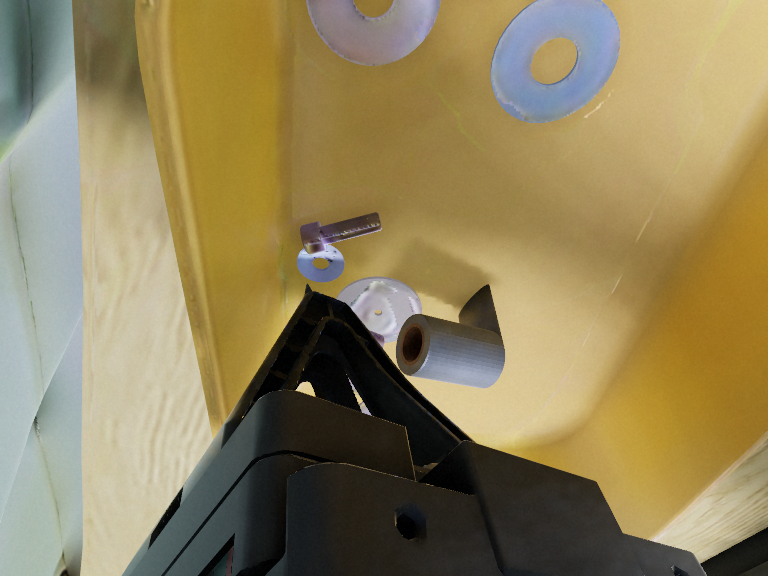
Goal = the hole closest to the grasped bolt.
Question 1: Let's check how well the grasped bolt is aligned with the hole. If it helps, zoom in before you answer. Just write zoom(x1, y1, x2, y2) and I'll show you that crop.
zoom(350, 290, 450, 390)
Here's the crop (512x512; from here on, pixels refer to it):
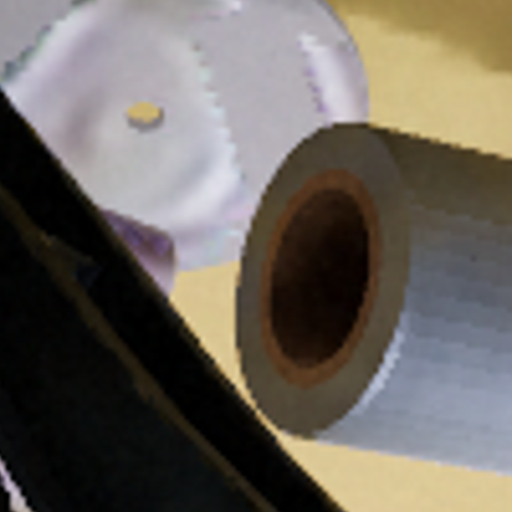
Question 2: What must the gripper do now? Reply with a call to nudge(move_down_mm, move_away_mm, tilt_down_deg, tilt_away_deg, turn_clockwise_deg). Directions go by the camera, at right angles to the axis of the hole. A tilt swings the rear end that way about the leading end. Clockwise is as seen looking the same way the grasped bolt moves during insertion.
nudge(-2.1, -6.9, 7, 0, 0)
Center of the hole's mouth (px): [318, 277]
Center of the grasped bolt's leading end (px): [155, 280]
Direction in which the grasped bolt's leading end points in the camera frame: [0.83, 0.34, 0.45]
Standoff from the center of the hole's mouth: 7.2 mm
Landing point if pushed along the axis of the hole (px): [254, 299]
